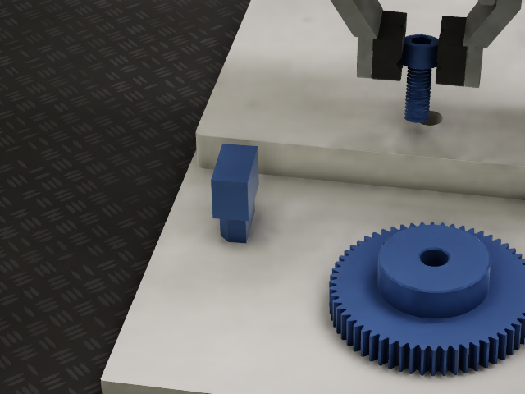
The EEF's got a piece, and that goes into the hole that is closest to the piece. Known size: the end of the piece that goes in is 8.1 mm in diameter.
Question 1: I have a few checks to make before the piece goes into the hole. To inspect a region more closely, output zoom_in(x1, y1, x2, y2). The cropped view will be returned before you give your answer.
zoom_in(330, 20, 500, 190)
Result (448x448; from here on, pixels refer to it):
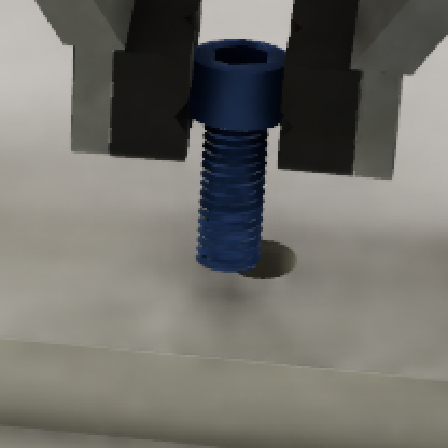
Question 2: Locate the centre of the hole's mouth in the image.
[261, 258]
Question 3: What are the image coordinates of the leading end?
[227, 261]
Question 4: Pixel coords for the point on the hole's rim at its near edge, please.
[260, 277]
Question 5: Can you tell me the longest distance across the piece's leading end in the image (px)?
66
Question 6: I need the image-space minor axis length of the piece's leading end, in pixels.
24
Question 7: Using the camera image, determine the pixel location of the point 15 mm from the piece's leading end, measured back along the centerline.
[234, 150]
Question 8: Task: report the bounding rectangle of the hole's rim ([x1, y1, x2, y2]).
[226, 239, 296, 277]
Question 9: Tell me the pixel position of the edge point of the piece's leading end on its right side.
[260, 263]
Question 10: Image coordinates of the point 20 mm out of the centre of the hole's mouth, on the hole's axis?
[265, 125]
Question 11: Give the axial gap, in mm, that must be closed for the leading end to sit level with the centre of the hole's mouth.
3.9 mm
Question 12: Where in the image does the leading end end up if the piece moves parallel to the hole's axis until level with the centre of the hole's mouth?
[227, 287]
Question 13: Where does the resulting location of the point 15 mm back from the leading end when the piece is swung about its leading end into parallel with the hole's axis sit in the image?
[230, 160]
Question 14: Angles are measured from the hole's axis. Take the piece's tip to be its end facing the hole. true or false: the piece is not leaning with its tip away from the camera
true
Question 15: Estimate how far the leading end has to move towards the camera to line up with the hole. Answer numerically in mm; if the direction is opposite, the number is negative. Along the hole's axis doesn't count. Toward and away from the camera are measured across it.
-6.9
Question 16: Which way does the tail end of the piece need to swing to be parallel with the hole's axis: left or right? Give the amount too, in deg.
2 degrees left
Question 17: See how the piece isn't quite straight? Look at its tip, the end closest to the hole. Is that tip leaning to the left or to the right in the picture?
Left
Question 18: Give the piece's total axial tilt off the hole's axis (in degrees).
11
